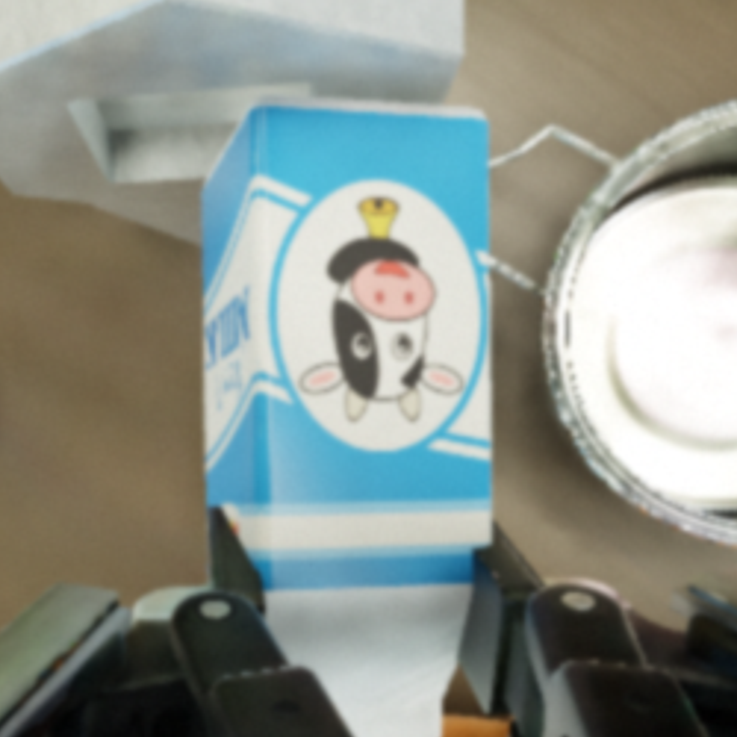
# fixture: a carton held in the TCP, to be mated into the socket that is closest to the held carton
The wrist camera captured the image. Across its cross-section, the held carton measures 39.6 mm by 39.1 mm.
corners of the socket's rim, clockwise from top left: [61, 100], [316, 81], [309, 171], [108, 183]
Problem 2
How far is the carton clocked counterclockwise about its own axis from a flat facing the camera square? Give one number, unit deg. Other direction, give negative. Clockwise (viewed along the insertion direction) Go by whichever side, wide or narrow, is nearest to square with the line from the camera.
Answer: -20
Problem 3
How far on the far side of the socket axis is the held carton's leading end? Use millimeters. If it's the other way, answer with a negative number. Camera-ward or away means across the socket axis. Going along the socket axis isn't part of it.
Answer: -1
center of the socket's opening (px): [198, 139]
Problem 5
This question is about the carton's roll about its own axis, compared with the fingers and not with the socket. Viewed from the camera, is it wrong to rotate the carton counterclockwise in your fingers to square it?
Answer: No
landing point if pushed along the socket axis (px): [332, 128]
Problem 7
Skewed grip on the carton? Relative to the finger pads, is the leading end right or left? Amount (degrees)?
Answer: right, 1 degree
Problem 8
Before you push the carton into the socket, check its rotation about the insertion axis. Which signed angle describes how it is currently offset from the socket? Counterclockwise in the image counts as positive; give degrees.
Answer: -17°
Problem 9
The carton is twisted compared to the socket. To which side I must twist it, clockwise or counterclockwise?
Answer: Counterclockwise
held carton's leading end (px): [332, 144]
